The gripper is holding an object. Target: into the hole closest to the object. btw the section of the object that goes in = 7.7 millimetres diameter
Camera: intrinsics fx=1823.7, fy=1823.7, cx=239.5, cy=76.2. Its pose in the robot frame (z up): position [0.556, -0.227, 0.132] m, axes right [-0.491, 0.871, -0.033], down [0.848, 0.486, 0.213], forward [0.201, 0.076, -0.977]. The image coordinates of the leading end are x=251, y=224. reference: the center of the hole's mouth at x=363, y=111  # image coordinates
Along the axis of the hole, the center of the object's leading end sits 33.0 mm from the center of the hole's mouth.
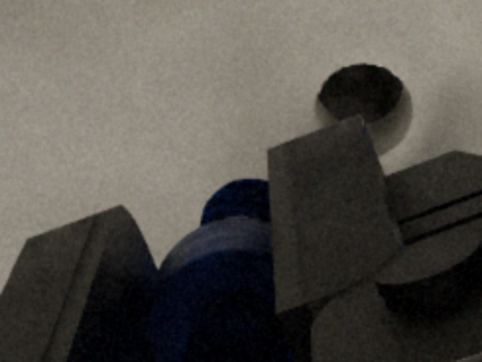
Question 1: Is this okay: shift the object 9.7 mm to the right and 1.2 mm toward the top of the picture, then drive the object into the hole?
Yes. It's already straight, so go ahead.

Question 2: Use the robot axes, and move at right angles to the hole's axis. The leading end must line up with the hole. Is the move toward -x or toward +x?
-x

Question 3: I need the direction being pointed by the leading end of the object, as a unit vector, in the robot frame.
[0.01, 0.01, -1.00]

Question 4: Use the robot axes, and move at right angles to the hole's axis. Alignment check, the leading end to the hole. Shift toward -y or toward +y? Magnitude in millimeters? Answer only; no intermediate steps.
7.9 mm +y

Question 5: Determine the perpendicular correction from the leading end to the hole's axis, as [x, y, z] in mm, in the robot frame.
[-5.8, 7.9, 0.0]
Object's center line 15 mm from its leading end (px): x=244, y=285
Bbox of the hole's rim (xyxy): [316, 64, 411, 157]
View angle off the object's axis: 16°
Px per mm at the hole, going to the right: 10.6
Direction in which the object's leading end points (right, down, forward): [0.04, -0.20, 0.98]
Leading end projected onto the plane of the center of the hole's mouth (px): x=260, y=122
